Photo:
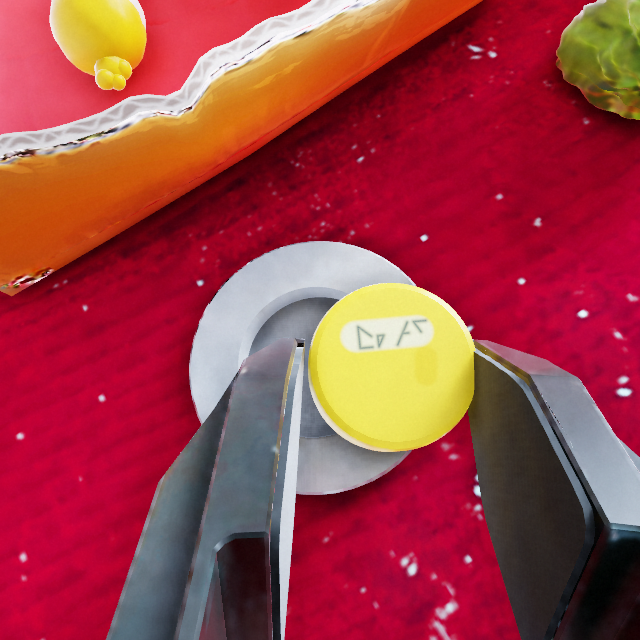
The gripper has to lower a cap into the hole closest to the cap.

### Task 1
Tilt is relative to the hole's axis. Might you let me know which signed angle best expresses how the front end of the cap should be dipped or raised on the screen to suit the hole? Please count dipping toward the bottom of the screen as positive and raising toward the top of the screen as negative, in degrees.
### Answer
+3°
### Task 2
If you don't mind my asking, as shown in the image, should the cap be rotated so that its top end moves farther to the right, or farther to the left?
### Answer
Its top end should move 7° farther to the left.
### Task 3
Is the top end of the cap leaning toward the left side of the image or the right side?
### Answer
Right side
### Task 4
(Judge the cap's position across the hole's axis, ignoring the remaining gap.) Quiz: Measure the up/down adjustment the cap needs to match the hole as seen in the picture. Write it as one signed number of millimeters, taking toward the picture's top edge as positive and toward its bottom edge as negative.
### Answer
+3.4 mm
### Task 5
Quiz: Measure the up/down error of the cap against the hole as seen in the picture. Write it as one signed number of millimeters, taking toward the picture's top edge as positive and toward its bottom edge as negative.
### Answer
-3.4 mm
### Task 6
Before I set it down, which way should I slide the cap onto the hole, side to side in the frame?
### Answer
Left
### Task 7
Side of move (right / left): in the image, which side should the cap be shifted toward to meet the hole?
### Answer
Left
